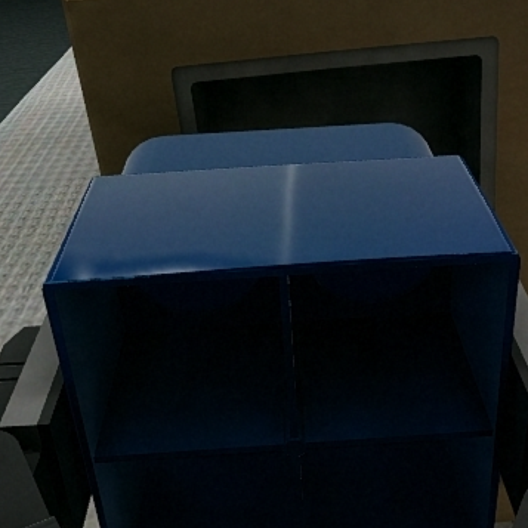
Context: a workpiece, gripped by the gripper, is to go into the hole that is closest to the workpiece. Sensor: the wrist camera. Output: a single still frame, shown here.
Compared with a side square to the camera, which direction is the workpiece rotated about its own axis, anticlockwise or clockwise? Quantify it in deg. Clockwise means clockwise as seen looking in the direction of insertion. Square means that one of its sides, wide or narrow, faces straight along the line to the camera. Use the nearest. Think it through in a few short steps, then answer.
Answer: Across its leading end, its midline runs from x=140, y=275 to x=428, y=258
Square to the camera, that would run from x=140, y=273 to x=428, y=261
So it's rolled about 1° anticlockwise
Answer: 1 degree anticlockwise

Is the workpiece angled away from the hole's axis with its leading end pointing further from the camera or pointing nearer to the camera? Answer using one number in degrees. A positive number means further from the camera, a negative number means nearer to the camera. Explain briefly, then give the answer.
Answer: If it were straight, the workpiece would be seen about 28° from end-on
It's seen about 28° from end-on
Its rear end leans 28 - 28 = 0°
Answer: 0

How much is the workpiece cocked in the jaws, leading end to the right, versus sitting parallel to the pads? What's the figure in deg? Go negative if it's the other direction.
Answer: 0

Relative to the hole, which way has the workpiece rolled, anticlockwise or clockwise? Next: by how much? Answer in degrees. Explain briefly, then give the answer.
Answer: Across its leading end, its midline runs from x=140, y=275 to x=428, y=258
Matched to the hole, that would run from x=141, y=281 to x=428, y=253
So it's rolled about 2° clockwise
Answer: 2 degrees clockwise
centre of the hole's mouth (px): x=345, y=203
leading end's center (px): x=285, y=267
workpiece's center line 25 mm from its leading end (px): x=288, y=331
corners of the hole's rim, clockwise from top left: x=189, y=82, x=481, y=53, x=478, y=306, x=229, y=331
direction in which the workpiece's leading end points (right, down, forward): [-0.05, -0.51, 0.86]
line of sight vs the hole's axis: 24 degrees
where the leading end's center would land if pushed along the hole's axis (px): x=282, y=211
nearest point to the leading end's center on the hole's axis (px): x=356, y=257
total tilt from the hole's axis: 1 degree
